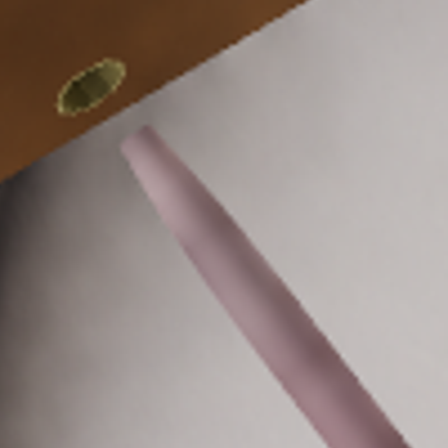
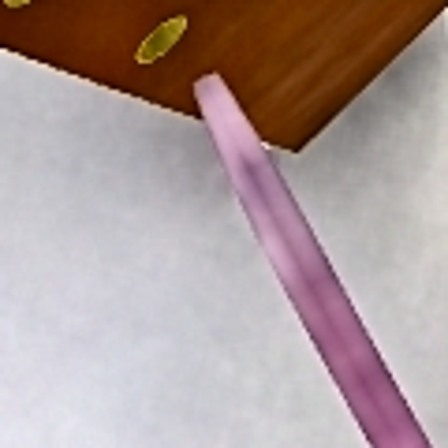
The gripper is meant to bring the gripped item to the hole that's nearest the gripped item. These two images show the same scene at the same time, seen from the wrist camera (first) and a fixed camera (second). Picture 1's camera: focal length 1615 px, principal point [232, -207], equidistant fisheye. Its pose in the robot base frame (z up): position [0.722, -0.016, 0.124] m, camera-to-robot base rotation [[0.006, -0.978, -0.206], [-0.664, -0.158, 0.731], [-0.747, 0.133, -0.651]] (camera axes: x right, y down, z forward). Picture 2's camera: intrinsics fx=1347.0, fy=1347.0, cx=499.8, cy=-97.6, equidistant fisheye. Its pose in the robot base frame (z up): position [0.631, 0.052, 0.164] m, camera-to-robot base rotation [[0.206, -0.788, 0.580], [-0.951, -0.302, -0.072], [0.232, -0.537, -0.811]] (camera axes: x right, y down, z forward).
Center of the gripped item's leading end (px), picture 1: [134, 135]
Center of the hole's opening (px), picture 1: [90, 87]
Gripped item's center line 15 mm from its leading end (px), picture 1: [266, 313]
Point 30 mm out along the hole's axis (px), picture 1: [346, 435]
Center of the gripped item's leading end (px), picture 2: [204, 79]
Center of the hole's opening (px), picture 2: [161, 40]
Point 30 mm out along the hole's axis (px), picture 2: [408, 306]
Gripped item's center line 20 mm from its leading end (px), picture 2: [317, 296]
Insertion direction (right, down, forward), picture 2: [-0.70, -0.67, 0.24]
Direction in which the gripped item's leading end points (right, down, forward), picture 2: [-0.48, -0.85, 0.21]
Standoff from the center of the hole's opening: 0.0050 m
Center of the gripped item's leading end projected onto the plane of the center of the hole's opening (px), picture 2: [166, 37]
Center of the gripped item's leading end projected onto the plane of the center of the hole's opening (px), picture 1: [95, 81]
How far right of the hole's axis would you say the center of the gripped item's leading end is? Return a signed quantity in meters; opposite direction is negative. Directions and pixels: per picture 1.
0.0005
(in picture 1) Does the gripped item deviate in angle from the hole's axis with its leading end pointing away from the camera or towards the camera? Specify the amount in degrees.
16.2 degrees towards
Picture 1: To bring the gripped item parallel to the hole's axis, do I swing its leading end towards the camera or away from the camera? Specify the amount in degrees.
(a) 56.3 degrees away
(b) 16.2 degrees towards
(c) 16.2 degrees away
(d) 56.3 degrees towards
c
